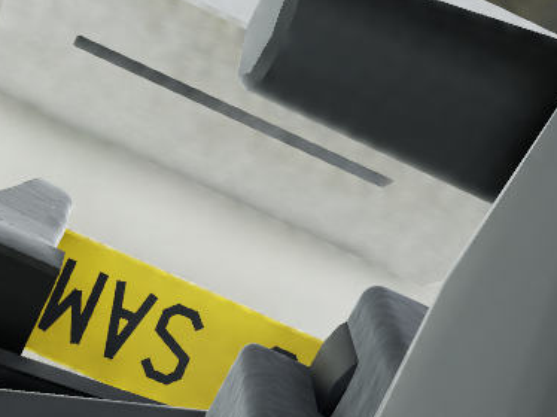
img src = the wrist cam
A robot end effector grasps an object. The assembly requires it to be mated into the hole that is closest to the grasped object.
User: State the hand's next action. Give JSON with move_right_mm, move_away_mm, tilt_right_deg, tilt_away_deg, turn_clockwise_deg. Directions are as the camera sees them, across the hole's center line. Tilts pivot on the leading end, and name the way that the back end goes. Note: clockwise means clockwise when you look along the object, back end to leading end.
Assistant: {"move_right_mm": -7.5, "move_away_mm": 0.6, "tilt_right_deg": 2, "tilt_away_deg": -16, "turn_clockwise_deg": 1}
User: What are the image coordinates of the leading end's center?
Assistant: (219, 295)
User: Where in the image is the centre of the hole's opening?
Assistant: (233, 112)
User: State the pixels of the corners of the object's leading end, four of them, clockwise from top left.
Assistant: (56, 222), (375, 362), (383, 368), (57, 225)
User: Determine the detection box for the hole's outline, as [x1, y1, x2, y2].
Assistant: [72, 34, 395, 188]
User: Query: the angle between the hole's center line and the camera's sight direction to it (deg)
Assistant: 69
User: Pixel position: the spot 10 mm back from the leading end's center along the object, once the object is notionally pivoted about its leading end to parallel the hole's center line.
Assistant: (194, 363)
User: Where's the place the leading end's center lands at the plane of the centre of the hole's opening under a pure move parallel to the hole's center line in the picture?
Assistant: (282, 130)
